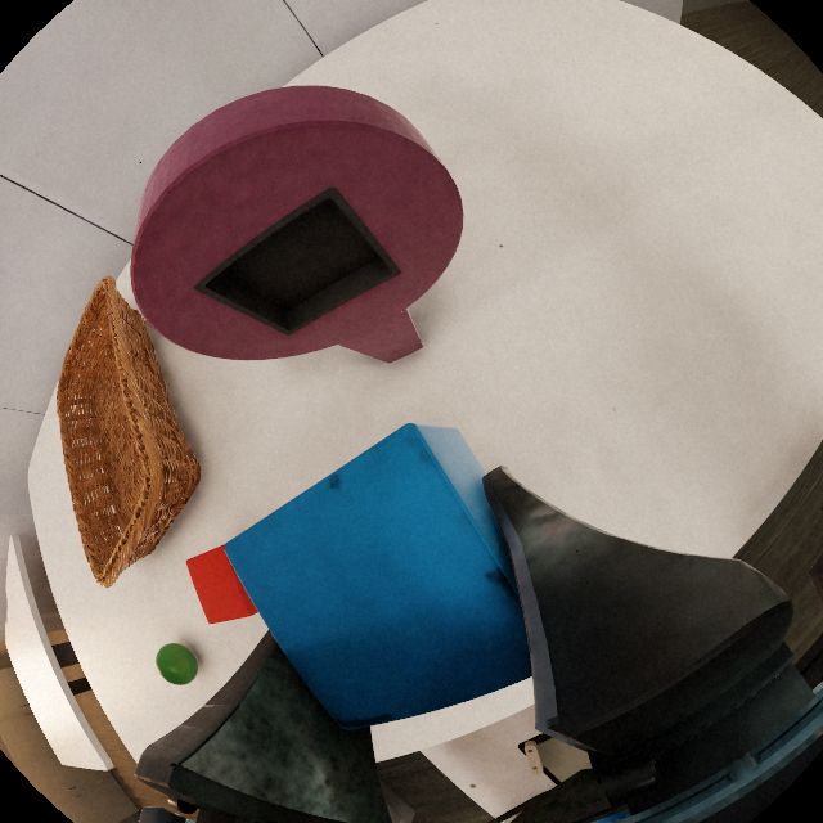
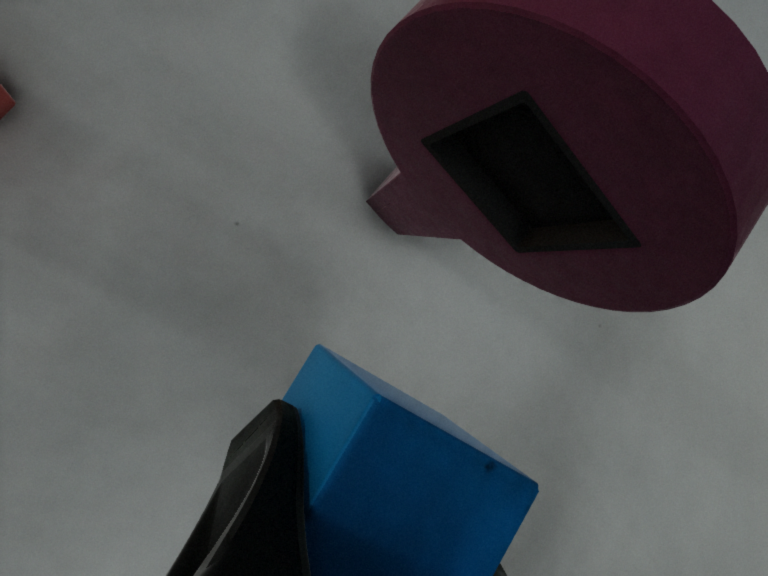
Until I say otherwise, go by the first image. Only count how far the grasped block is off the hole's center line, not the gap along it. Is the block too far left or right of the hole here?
left
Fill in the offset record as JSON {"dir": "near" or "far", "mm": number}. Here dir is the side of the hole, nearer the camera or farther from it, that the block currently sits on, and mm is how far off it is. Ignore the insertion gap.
{"dir": "near", "mm": 20.8}
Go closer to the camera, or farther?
Farther.
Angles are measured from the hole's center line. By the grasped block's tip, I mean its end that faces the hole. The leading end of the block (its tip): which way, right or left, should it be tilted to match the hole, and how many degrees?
Right, 12°
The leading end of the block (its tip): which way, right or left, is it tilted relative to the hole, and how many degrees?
Left, 12°
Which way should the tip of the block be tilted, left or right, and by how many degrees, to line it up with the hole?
Right, 12 degrees
